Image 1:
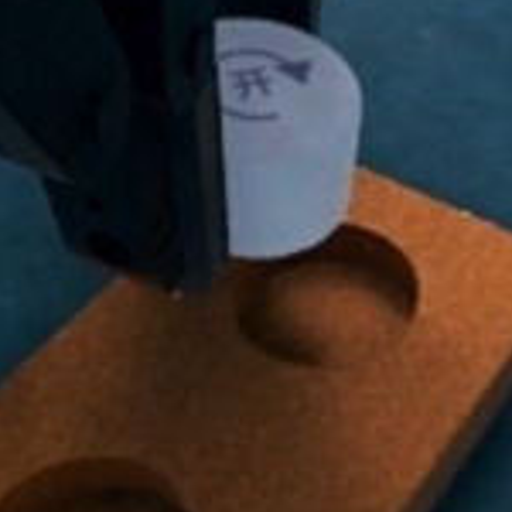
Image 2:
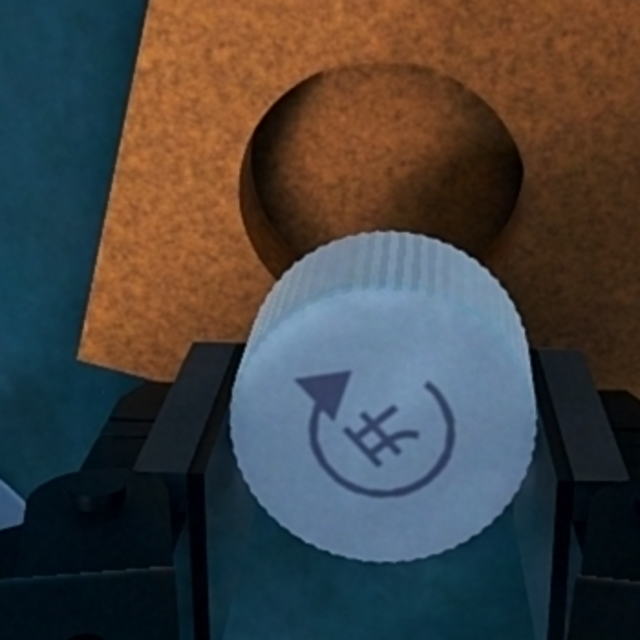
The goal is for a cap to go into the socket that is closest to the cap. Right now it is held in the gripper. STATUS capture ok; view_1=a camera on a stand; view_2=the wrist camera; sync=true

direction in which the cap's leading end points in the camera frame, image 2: [0.04, -0.35, 0.94]
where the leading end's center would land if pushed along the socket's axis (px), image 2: (397, 269)
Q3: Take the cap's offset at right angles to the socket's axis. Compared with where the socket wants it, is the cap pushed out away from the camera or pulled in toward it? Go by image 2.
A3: Pushed out
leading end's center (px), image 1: (253, 183)
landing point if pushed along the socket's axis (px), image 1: (271, 285)
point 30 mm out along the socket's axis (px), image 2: (366, 313)
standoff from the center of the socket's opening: 24.0 mm
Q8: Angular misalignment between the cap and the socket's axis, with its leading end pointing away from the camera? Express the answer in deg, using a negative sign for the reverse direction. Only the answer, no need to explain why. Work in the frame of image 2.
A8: +9
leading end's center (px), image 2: (388, 363)
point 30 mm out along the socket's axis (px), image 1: (311, 156)
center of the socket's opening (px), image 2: (382, 199)
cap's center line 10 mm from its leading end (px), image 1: (253, 133)
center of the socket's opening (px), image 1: (323, 289)
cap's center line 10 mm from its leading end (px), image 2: (385, 398)
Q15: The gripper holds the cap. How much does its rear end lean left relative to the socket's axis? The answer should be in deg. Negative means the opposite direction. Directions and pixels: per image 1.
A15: -7
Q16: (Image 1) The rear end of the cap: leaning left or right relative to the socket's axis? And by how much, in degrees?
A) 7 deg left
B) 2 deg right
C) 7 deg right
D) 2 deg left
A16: C
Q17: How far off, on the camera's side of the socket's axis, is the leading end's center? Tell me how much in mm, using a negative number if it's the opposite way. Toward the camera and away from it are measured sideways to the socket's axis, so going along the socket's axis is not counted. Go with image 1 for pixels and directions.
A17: -2.4
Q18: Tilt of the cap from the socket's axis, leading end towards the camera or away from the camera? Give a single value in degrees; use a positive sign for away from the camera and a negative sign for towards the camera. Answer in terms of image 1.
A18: +4
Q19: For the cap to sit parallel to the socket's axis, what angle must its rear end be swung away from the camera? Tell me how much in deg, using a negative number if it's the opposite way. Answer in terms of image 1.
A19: +4
